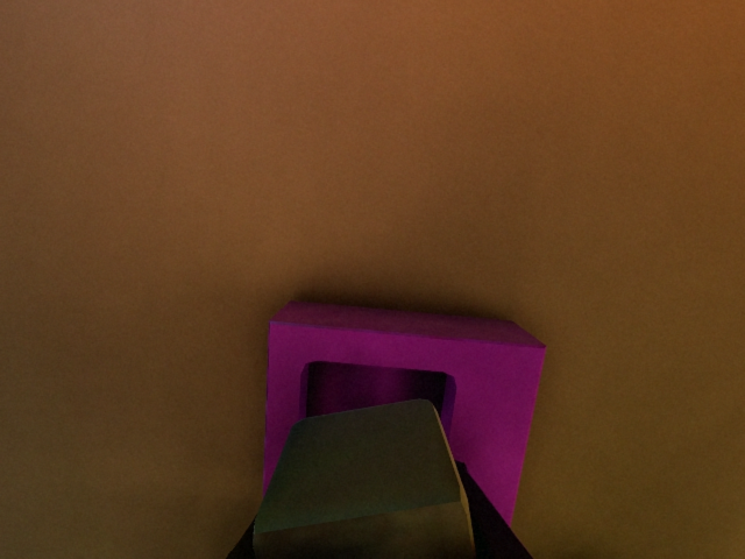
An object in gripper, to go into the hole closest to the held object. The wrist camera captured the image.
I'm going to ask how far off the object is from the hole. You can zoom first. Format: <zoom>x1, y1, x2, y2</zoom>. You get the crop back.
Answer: <zoom>170, 249, 480, 559</zoom>
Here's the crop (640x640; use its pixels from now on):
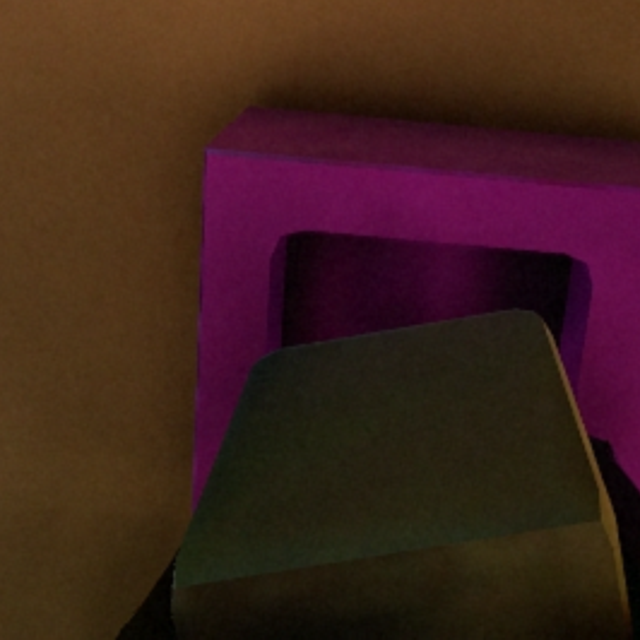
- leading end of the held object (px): (421, 446)
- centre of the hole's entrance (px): (420, 387)
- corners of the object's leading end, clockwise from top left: (257, 346), (536, 299), (576, 541), (316, 582)
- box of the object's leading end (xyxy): [257, 299, 576, 582]
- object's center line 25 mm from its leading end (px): (423, 628)
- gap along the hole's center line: 0.0035 m
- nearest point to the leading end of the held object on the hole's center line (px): (419, 404)
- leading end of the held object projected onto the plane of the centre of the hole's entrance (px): (422, 428)

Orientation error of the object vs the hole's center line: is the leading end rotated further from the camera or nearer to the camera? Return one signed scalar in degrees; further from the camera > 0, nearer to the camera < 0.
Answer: 0.5

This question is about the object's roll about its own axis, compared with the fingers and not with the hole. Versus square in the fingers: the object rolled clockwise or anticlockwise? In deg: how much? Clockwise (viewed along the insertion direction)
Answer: anticlockwise, 9.4 degrees

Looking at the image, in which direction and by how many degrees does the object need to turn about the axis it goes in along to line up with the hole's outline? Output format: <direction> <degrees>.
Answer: clockwise 15.6

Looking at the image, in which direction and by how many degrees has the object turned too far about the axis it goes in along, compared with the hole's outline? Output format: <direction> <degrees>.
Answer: counterclockwise 15.6

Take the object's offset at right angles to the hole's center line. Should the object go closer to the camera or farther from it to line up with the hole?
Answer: Closer

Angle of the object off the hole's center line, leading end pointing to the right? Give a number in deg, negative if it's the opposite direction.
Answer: -0.7
